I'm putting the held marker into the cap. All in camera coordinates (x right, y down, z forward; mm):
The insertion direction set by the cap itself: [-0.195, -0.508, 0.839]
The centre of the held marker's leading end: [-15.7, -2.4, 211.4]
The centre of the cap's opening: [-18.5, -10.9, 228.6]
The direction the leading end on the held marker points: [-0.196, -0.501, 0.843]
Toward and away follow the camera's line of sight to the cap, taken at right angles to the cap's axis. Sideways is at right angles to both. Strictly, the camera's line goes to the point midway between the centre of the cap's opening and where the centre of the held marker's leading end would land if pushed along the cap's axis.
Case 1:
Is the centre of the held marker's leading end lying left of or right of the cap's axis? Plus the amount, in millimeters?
left, 0.7 mm
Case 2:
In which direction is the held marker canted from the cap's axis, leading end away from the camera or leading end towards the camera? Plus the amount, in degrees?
0°
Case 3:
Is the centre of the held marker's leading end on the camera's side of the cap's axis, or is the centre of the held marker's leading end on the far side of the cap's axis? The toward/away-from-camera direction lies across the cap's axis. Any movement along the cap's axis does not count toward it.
camera's side
